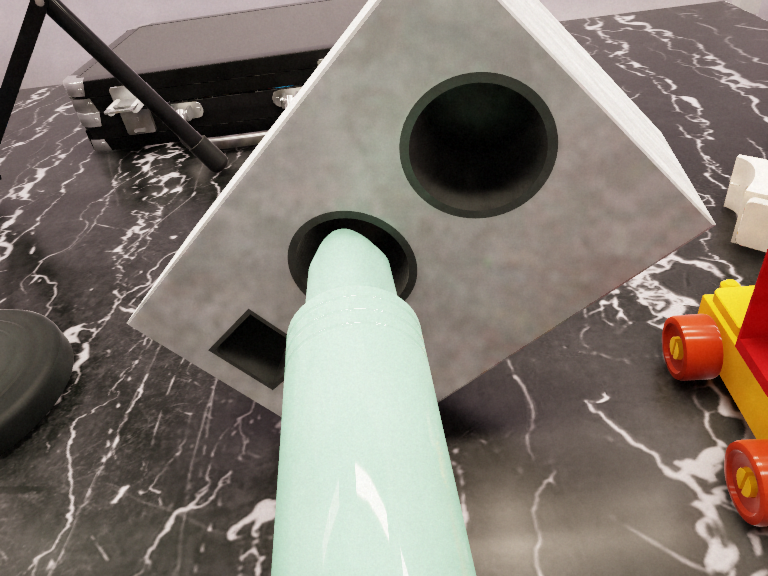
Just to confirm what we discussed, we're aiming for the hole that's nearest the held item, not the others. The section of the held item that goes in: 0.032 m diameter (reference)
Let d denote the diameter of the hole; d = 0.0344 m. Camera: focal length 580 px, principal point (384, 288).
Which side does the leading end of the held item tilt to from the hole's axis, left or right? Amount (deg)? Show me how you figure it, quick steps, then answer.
Leading end at (347, 250)
50 mm back along its center line: (357, 381)
If it were straight, that would be at (307, 379)
The difference has a component of 48.5 px right
At about 4.54 px/mm, that's 48.5 / 4.54 = 10.7 mm
Its back end leans asin(10.7 / 50) = 12° that way, so its leading end points left
=> left, 12°

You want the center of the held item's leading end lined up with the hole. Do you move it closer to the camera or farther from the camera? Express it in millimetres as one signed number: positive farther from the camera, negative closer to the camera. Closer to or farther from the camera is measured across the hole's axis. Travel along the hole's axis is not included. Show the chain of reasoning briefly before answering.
Leading end at (347, 250), hole at (351, 267)
Gap along the axis ≈ 2.5 mm
Pushed straight in, it lands at (349, 245)
Its miss has a component of 20.1 px closer to the camera
Scale that way ≈ 2.71 px/mm
Offset = 20.1 / 2.71 = 7.4 mm
=> 7.4

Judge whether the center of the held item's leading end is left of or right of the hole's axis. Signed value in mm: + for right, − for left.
-2.6
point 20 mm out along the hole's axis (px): (339, 311)
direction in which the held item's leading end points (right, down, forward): [-0.09, -0.63, 0.77]
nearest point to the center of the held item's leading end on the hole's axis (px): (350, 272)
